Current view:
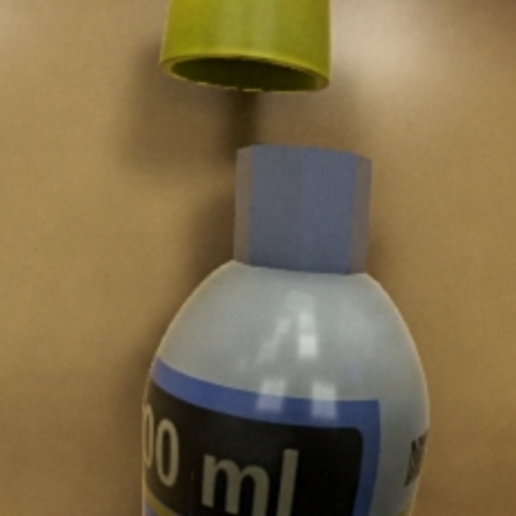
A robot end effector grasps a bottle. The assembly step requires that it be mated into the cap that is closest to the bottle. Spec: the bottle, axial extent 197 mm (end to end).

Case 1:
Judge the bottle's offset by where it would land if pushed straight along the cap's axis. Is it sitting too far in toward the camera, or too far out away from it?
Too far out away from it
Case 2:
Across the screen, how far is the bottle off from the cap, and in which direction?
13 mm to the right
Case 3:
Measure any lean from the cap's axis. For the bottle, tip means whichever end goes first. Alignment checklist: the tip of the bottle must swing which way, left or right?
right
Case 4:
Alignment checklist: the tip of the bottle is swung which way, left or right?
left
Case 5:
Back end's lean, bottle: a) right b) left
a
